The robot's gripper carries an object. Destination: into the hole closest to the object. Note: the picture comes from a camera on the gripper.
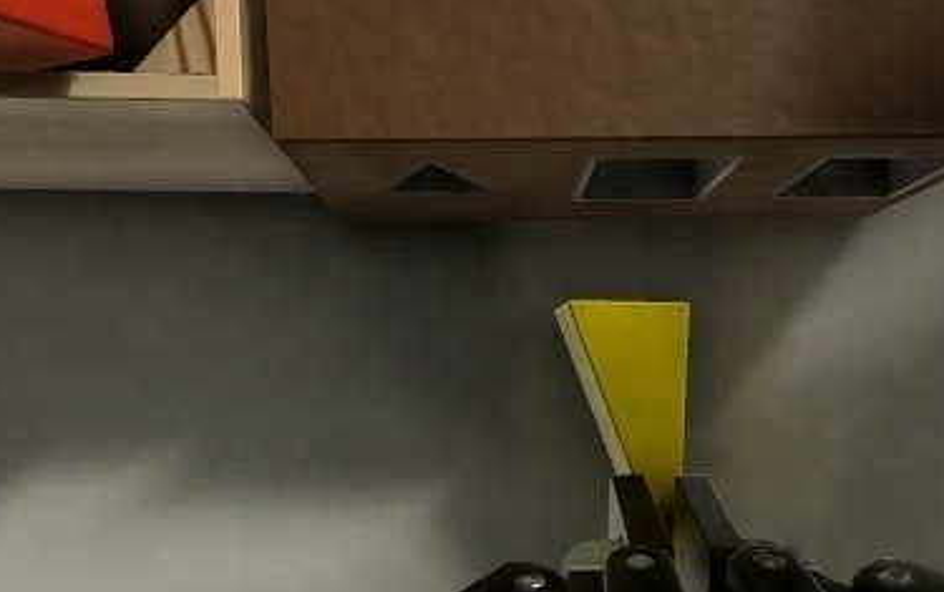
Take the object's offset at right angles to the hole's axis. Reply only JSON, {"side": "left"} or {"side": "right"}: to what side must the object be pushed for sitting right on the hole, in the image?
{"side": "right"}

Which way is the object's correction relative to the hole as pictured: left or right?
Right

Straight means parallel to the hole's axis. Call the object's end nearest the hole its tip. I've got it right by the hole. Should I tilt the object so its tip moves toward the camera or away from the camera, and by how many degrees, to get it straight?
Tip away from the camera, 2°

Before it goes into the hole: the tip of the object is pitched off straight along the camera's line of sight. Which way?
Toward the lens

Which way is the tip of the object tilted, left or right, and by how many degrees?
Right, 2 degrees

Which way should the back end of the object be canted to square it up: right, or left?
It should be canted right.

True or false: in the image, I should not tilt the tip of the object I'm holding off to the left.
False

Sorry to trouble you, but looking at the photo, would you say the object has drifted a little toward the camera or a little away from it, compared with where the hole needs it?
away

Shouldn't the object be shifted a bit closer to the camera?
Yes

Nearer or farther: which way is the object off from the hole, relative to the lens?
Farther
